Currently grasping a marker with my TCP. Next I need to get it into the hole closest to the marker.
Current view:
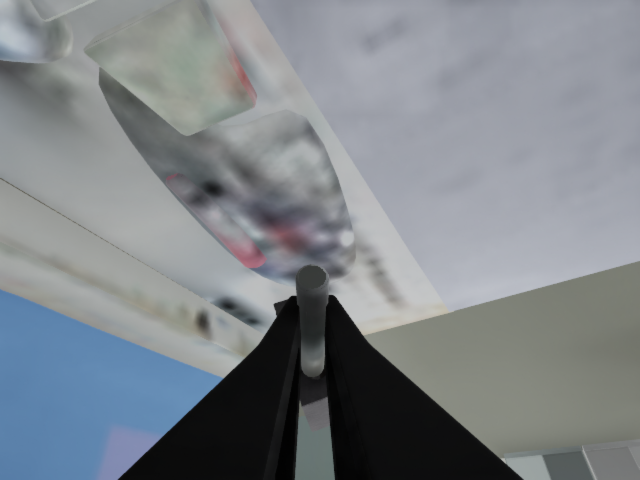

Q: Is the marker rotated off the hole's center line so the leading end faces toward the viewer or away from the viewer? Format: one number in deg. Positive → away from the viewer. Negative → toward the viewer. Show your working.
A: Leading end at (312, 366)
50 mm back along its center line: (312, 305)
If it were straight, that would be at (297, 304)
The difference has a component of 3.9 px toward the viewer
At about 2.95 px/mm, that's 3.9 / 2.95 = 1.3 mm
Its tail end leans asin(1.3 / 50) = 1° that way, so its leading end points away from the viewer
Answer: 1

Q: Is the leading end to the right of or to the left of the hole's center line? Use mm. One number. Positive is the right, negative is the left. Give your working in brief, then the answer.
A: Leading end at (312, 366), hole at (316, 366)
Gap along the axis ≈ 0.6 mm
Pushed straight in, it lands at (312, 367)
Its miss has a component of 3.8 px to the left
Scale that way ≈ 2.48 px/mm
Offset = 3.8 / 2.48 = 1.5 mm
Answer: -1.5
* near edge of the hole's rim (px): (319, 379)
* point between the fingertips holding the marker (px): (312, 309)
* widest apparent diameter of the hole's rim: 26 px
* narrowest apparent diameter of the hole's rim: 25 px
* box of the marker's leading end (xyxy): [301, 355, 323, 378]
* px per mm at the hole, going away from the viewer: 2.4
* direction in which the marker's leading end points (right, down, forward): [-0.01, 0.64, 0.77]
